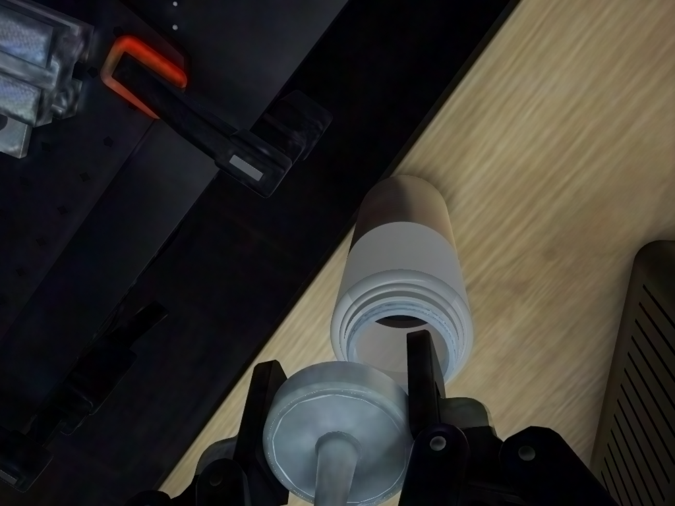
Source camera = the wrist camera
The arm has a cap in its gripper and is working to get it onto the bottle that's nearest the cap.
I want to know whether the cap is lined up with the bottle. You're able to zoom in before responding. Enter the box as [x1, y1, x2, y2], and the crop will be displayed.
[170, 196, 480, 506]
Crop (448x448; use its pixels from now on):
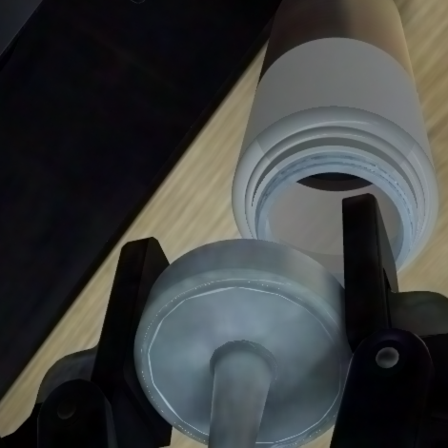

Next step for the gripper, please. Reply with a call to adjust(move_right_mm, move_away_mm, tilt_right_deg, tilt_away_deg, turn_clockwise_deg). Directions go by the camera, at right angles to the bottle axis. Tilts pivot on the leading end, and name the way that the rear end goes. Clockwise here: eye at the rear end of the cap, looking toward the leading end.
adjust(14.9, -1.9, 0, 0, 0)

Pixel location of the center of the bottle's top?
[333, 234]

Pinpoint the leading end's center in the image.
[250, 330]

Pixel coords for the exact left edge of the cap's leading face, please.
[144, 318]

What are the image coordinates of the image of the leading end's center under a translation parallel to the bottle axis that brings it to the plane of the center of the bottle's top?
[265, 234]

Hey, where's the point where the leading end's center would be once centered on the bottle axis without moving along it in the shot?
[331, 331]

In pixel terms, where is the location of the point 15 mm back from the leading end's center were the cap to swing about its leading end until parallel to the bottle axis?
[241, 385]
